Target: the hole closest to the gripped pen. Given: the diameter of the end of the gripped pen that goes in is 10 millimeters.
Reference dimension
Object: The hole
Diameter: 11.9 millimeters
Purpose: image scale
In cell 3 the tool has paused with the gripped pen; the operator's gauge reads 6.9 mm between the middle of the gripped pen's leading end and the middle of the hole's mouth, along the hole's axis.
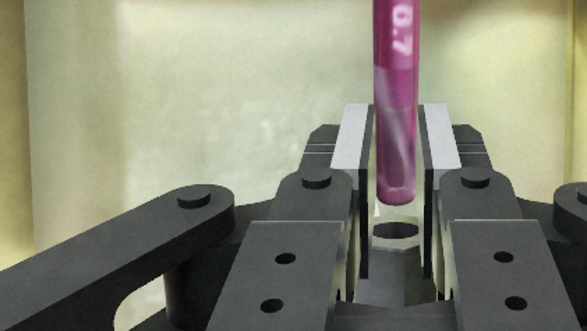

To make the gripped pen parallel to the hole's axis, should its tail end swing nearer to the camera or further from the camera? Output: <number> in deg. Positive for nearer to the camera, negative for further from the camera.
-14

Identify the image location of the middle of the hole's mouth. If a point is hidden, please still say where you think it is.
(395, 230)

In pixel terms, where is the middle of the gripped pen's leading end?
(395, 198)

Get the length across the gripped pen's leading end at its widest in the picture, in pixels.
40

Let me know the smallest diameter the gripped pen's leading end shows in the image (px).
21

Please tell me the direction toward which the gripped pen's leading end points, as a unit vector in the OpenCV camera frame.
[-0.02, 0.95, 0.32]

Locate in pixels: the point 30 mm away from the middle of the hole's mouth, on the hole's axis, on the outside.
(395, 101)

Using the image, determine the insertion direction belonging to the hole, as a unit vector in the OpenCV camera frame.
[0.00, 1.00, 0.08]

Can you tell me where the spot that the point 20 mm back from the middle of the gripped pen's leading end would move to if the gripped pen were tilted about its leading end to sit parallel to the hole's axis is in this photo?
(395, 114)
